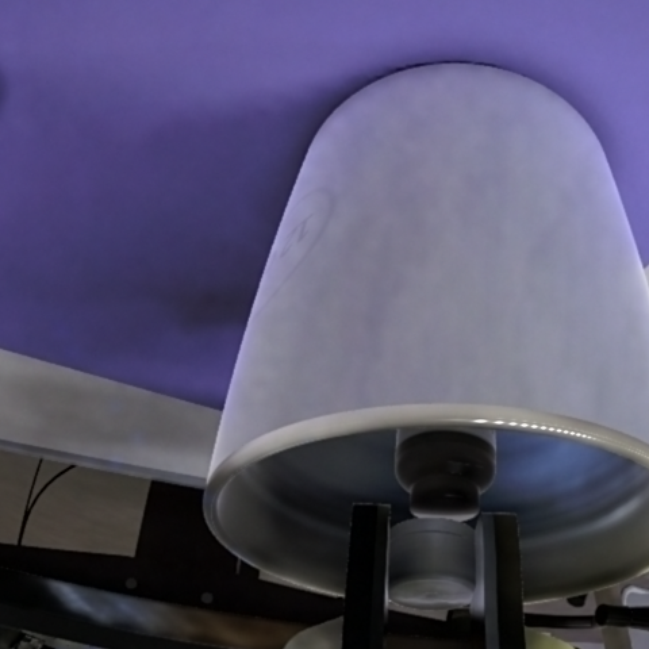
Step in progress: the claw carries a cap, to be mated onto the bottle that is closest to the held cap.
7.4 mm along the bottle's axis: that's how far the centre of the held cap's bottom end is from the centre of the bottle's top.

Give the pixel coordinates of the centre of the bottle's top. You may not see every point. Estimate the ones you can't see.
(444,509)
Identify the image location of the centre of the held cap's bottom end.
(432,539)
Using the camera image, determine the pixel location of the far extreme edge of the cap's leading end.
(432,559)
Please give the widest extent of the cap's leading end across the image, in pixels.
95 px
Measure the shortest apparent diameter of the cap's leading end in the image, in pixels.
43 px
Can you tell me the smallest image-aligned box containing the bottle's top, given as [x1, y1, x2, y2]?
[409, 494, 479, 522]
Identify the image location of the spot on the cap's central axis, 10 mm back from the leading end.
(431,580)
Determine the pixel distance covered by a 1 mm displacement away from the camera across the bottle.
1.7
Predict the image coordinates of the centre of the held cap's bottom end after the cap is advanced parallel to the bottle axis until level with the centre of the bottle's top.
(432,509)
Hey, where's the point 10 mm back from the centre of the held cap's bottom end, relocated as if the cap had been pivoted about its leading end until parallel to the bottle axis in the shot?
(430,582)
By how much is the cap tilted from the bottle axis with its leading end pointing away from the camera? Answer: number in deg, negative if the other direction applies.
6.7
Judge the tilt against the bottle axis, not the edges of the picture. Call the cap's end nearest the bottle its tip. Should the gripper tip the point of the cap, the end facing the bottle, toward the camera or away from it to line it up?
Toward the camera
